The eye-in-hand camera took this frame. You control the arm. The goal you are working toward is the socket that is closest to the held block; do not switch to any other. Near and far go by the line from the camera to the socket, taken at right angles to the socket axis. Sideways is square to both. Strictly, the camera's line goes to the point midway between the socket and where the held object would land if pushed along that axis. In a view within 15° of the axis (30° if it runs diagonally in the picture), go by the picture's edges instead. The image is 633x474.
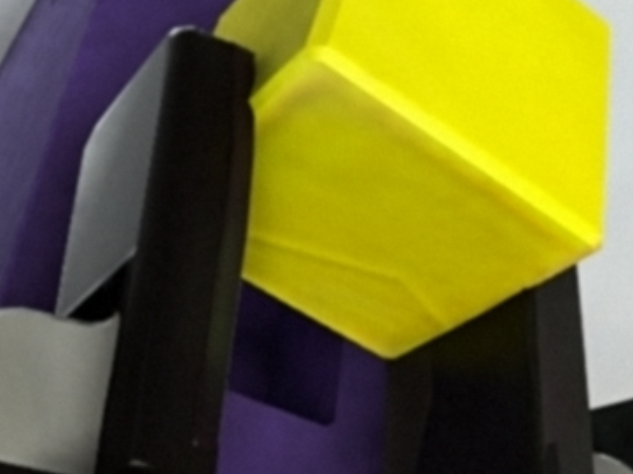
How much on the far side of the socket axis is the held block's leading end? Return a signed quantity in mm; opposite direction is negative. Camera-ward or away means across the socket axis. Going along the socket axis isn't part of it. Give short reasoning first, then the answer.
Leading end at (299, 186), socket at (231, 263)
Gap along the axis ≈ 14.0 mm
Pushed straight in, it lands at (230, 239)
Its miss has a component of 14.2 px further from the camera
Scale that way ≈ 6.91 px/mm
Offset = 14.2 / 6.91 = 2.1 mm
Answer: 2.1

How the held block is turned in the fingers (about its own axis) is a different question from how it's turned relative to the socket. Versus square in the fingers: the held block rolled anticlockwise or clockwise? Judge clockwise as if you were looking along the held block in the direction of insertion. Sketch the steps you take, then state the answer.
Across its leading end, its midline runs from (177, 109) to (412, 257)
Square in the fingers, that would run from (170, 133) to (414, 233)
So it's rolled about 12° clockwise
Answer: Clockwise

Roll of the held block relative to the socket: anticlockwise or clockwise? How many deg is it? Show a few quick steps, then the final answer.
Across its leading end, its midline runs from (177, 109) to (412, 257)
Matched to the socket, that would run from (172, 124) to (414, 242)
So it's rolled about 7° clockwise
Answer: 7° clockwise

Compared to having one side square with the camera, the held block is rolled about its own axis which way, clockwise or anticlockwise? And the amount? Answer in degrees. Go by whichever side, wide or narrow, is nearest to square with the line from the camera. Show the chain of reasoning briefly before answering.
Across its leading end, its midline runs from (177, 109) to (412, 257)
Square to the camera, that would run from (210, 71) to (389, 302)
So it's rolled about 27° anticlockwise
Answer: 27° anticlockwise
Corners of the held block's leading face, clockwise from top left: (216, 18), (431, 162), (390, 366), (131, 217)
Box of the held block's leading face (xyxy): [131, 18, 431, 366]
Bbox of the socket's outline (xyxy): [72, 100, 357, 429]
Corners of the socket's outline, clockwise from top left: (134, 100), (357, 211), (333, 429), (72, 328)
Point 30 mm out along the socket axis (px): (398, 142)
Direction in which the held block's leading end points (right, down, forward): [-0.60, 0.45, 0.66]
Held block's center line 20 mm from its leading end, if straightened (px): (423, 93)
